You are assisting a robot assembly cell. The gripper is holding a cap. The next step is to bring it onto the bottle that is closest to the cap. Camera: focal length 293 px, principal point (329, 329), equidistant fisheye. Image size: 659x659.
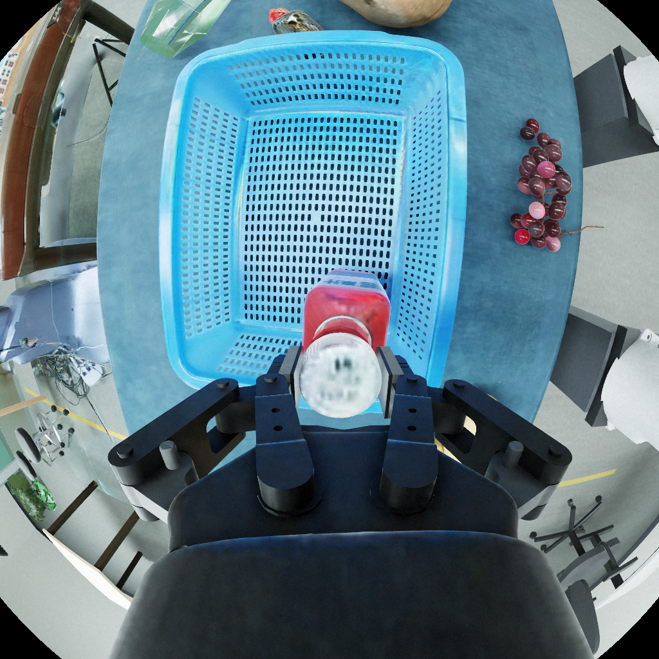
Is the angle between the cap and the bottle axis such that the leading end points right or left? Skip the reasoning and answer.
left
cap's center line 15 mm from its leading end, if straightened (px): (337, 382)
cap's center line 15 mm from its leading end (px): (340, 382)
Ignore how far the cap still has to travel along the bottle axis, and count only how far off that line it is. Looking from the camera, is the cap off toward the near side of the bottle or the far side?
Far side
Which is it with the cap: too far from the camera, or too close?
Too far from the camera, 4.1 mm.
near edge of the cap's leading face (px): (346, 333)
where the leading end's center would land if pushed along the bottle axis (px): (340, 363)
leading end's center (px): (339, 369)
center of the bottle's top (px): (339, 356)
